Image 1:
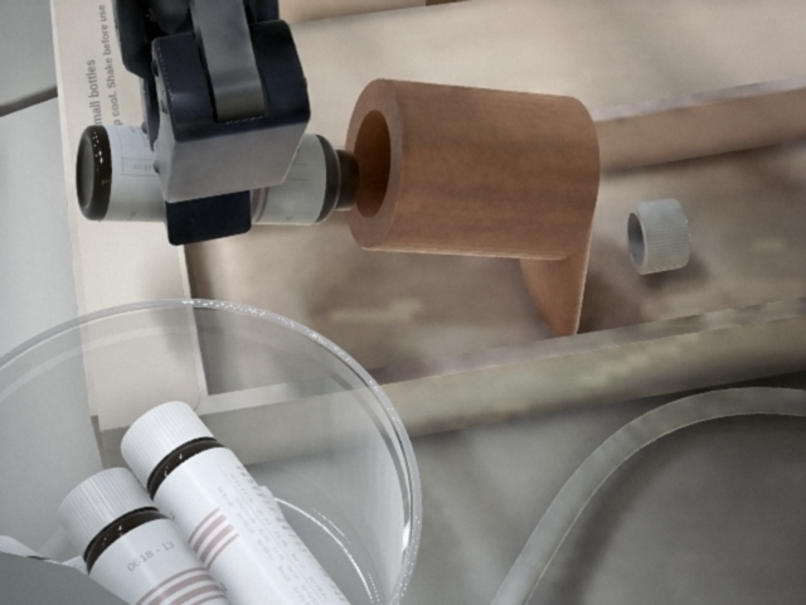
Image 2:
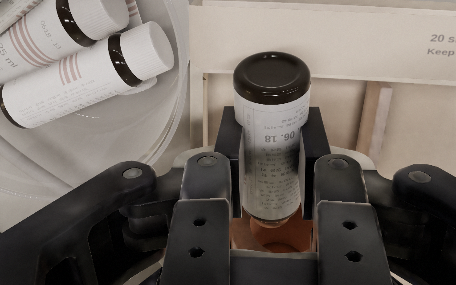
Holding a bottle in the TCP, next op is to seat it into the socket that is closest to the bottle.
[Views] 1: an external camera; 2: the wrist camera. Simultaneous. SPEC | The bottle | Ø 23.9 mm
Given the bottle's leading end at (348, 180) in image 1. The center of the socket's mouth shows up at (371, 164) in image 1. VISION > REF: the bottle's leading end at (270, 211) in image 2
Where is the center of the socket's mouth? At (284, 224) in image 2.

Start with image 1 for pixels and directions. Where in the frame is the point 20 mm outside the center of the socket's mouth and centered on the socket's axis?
(299, 159)

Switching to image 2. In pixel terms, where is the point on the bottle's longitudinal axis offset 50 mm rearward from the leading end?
(271, 120)

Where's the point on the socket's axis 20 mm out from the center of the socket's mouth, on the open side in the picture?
(289, 193)

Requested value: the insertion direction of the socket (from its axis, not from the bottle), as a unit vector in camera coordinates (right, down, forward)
[0.00, 0.72, 0.69]

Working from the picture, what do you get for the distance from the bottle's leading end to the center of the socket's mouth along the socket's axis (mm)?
8 mm

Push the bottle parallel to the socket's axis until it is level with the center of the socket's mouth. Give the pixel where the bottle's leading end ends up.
(269, 223)

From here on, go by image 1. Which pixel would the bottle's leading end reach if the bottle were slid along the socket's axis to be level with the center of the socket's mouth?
(375, 182)

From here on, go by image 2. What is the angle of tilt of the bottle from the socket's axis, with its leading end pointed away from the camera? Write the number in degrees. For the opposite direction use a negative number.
1

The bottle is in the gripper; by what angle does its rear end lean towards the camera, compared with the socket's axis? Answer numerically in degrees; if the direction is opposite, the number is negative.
1

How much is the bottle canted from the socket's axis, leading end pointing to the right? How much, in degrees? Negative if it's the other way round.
3

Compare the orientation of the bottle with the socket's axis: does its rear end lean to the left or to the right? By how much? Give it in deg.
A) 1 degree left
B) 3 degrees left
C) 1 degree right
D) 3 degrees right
B

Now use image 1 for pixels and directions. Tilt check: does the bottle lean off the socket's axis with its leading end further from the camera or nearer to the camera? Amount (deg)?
Further, 3 degrees

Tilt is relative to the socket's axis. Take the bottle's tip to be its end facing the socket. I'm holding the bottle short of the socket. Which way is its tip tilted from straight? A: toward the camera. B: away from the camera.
B

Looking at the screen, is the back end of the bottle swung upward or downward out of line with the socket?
downward

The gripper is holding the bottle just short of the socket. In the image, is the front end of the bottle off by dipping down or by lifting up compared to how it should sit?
up
